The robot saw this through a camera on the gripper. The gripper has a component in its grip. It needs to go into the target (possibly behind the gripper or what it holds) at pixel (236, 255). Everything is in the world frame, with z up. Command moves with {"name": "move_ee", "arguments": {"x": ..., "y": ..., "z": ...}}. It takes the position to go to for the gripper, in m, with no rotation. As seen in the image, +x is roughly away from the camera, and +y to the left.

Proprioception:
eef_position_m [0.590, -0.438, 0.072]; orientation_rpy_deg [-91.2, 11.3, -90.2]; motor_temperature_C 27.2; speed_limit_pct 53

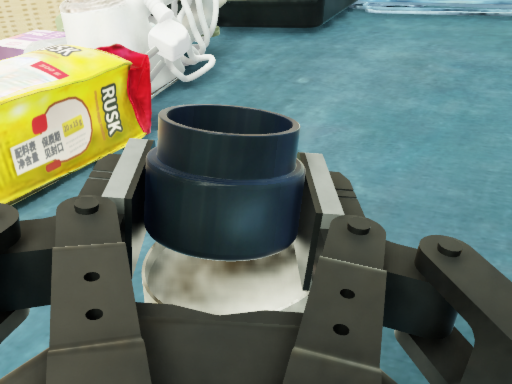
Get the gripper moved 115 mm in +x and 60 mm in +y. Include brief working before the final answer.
Now at [0.590, -0.438, 0.072]
Move by [0.115, 0.060, 0.000]
x: 0.590 + 0.115 = 0.705
y: -0.438 + 0.060 = -0.378
z: 0.072 + 0.000 = 0.072
=> {"name": "move_ee", "arguments": {"x": 0.705, "y": -0.378, "z": 0.072}}
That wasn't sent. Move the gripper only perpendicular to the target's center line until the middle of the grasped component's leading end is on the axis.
{"name": "move_ee", "arguments": {"x": 0.590, "y": -0.441, "z": 0.072}}
